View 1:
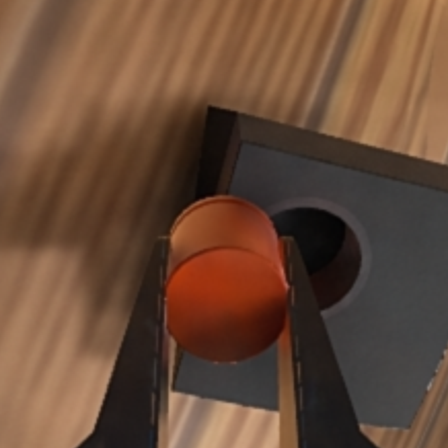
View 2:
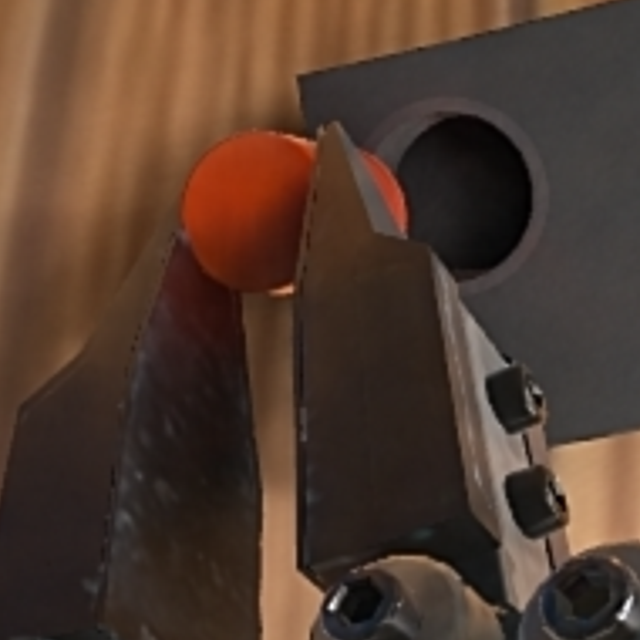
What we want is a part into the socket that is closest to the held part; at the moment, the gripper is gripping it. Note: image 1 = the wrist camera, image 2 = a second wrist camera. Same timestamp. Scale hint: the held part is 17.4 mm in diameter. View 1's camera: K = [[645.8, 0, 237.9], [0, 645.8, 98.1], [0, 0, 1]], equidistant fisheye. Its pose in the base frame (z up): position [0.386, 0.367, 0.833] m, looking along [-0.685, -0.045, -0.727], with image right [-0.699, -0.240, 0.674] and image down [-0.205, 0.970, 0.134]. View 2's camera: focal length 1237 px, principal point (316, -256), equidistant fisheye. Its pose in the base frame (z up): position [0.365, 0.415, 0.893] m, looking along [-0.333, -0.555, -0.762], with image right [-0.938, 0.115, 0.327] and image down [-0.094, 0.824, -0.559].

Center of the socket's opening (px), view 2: (446, 197)
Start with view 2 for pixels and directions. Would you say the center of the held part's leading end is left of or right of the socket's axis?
Left
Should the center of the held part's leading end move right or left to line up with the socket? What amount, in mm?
Right, 13.0 mm
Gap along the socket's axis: 0.8 mm
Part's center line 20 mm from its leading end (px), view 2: (268, 213)
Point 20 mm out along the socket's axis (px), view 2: (402, 206)
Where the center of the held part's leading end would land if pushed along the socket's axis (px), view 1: (223, 246)
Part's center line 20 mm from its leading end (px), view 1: (225, 296)
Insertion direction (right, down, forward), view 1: [-0.02, -0.18, 0.98]
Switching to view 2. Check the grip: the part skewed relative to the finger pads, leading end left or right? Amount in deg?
0°
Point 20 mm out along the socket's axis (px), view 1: (319, 325)
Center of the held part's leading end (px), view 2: (333, 219)
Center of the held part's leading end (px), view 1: (223, 247)
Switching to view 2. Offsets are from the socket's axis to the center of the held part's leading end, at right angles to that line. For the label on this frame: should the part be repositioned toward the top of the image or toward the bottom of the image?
Top
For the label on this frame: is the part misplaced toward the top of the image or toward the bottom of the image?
Bottom
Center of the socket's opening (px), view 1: (302, 263)
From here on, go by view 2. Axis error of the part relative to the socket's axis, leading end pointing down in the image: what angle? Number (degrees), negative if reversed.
5
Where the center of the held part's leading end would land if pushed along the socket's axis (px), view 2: (335, 219)
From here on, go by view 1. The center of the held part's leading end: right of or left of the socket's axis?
Left
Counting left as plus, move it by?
-12.2 mm
